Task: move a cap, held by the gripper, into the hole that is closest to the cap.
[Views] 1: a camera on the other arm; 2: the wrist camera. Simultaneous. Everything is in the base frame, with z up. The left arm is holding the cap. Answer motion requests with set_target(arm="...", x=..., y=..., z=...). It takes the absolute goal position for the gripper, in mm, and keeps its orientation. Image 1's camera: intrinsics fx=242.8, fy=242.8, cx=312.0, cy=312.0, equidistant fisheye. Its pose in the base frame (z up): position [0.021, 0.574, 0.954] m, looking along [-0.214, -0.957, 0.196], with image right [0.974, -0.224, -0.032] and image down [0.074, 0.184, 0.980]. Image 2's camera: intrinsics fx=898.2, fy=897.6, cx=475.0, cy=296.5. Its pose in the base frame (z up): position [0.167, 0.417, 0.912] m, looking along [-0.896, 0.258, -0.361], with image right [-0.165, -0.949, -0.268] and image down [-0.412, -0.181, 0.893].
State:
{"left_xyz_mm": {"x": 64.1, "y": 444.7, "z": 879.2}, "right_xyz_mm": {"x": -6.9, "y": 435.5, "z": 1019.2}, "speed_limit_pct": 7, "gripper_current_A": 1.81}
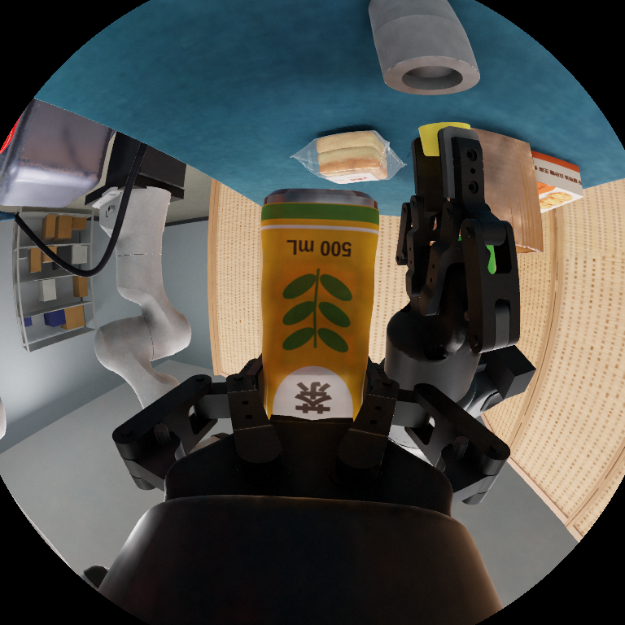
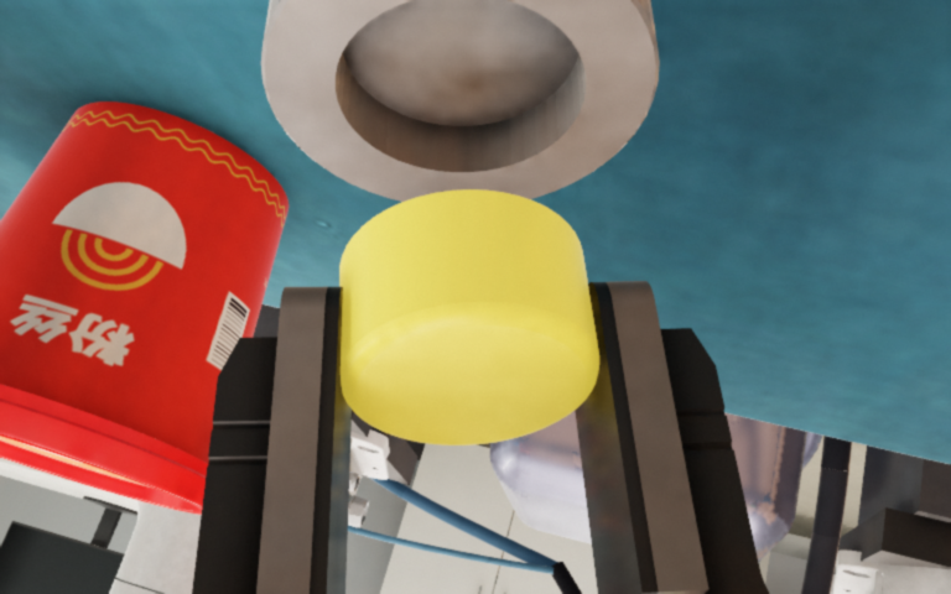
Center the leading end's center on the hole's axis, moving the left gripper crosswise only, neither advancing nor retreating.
set_target(arm="left", x=62.6, y=445.1, z=879.5)
